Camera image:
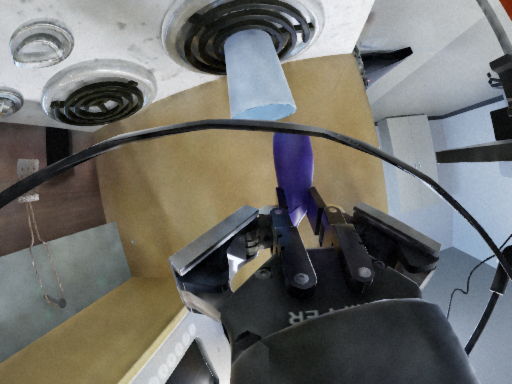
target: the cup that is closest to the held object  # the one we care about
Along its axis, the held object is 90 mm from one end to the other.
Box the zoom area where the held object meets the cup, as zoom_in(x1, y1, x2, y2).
zoom_in(200, 80, 380, 260)
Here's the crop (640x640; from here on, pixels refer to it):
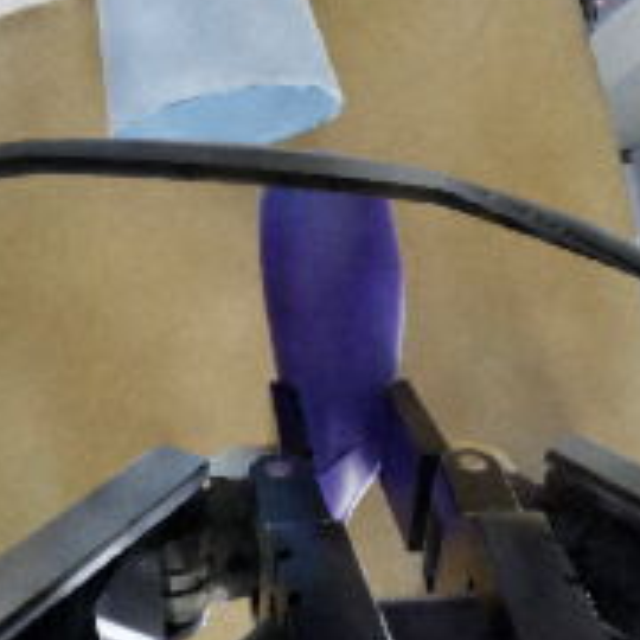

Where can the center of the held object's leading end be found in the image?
(317, 152)

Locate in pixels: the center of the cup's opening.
(227, 126)

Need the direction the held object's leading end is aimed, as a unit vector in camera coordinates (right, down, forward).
[-0.07, -1.00, -0.02]

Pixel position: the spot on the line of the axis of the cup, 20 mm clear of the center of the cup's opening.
(246, 219)

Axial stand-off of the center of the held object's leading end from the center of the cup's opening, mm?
5.2 mm

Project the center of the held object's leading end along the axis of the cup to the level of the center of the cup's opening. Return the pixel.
(312, 130)

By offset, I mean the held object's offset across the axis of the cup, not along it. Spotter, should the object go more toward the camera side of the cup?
Yes

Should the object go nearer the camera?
Yes

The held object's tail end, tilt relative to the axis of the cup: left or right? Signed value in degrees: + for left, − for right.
6

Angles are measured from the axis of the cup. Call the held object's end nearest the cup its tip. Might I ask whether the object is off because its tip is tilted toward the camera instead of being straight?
No

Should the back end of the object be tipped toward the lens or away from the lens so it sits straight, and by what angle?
Away from the lens, 4°
